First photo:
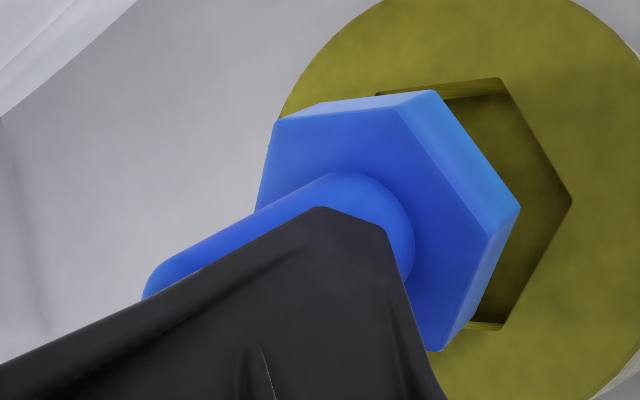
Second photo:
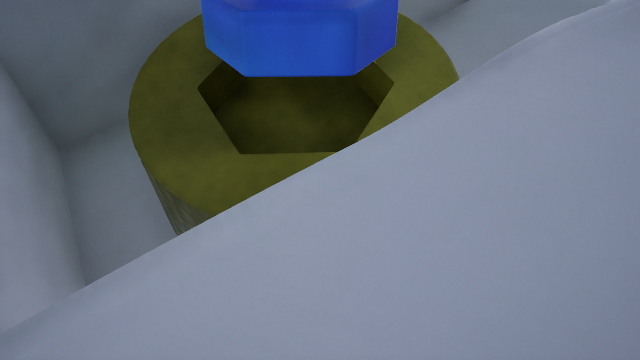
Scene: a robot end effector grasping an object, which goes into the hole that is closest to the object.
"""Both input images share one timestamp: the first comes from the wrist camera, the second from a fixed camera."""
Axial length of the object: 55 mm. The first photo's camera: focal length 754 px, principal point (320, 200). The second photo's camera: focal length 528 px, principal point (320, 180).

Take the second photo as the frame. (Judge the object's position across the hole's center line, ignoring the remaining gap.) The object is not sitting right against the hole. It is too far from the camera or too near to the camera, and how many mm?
Too far from the camera, by 1.3 mm.
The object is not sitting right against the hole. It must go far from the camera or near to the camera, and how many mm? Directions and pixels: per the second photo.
Near to the camera, by 1.3 mm.
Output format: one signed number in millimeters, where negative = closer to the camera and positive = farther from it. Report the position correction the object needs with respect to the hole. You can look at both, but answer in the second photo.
-1.3
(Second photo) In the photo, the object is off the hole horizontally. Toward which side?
The right side
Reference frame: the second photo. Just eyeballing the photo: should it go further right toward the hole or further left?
It should go further left.
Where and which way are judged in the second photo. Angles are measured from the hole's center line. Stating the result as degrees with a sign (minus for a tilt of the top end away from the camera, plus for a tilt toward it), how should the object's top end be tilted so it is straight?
+22°
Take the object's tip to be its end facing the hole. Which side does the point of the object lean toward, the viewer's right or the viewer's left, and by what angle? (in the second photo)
The viewer's left, 2°
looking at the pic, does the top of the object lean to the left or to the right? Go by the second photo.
right
